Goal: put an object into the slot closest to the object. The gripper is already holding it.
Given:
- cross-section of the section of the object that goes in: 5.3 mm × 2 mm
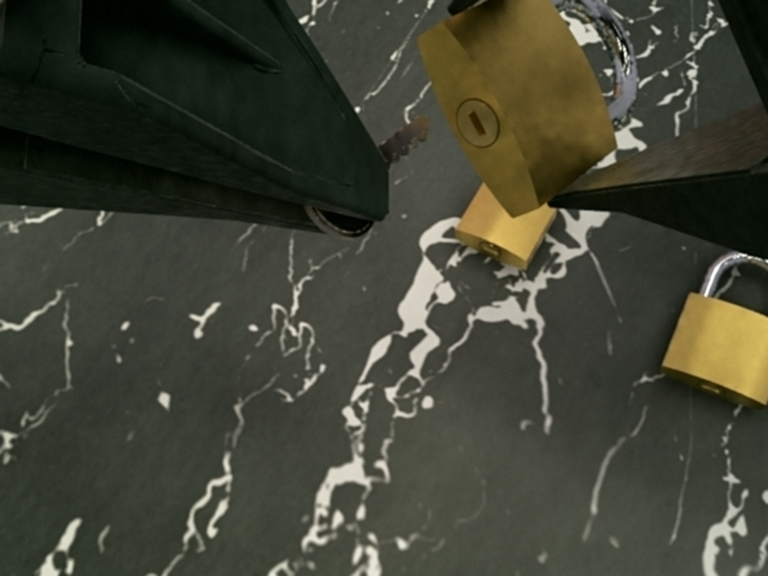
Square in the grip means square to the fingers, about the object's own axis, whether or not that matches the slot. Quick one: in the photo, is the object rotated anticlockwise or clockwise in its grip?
It's rotated anticlockwise in its grip.

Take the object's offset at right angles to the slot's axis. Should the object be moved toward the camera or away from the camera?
toward the camera

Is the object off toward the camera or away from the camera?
away from the camera

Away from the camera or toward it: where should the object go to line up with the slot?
Toward it

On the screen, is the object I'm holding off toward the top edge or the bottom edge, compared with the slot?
top

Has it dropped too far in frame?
No

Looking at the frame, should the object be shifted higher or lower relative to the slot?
Lower

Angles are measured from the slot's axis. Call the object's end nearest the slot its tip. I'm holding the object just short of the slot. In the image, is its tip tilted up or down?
Up
